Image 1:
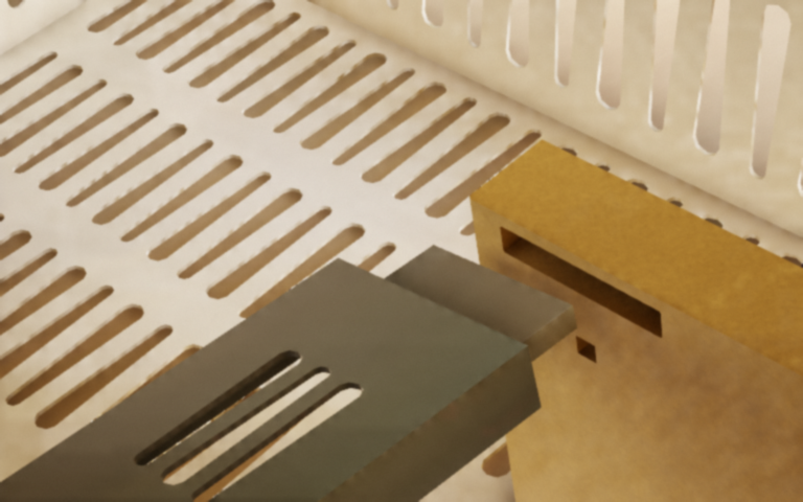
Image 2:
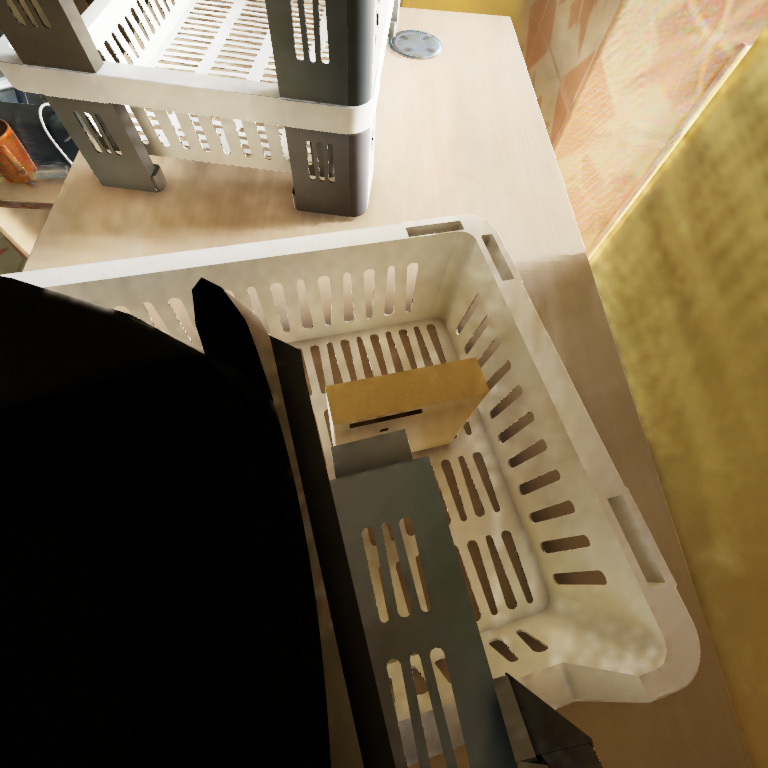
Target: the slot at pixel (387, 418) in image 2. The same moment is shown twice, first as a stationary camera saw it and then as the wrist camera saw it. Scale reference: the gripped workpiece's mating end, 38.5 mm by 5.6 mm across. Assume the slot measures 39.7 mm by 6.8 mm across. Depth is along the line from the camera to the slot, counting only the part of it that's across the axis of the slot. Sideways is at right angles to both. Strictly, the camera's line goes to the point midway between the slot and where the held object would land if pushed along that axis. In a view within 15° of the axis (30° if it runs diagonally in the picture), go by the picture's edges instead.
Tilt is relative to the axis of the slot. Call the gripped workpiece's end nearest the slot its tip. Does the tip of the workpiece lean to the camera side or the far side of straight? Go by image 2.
It leans to the far side, by 3°.
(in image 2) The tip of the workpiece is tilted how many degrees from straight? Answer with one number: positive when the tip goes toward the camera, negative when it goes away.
-3°
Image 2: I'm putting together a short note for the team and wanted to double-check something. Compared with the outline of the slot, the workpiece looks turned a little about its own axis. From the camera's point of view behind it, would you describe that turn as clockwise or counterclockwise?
Counterclockwise
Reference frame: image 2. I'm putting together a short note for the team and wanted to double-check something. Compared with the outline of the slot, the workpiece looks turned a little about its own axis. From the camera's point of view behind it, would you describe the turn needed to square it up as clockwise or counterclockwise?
Clockwise
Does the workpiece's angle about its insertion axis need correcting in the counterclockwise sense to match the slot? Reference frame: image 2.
No.
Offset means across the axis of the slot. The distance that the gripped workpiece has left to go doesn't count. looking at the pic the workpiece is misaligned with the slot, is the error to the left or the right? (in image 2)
to the left
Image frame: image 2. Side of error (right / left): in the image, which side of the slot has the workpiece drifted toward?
Left
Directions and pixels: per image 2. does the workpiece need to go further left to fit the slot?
no
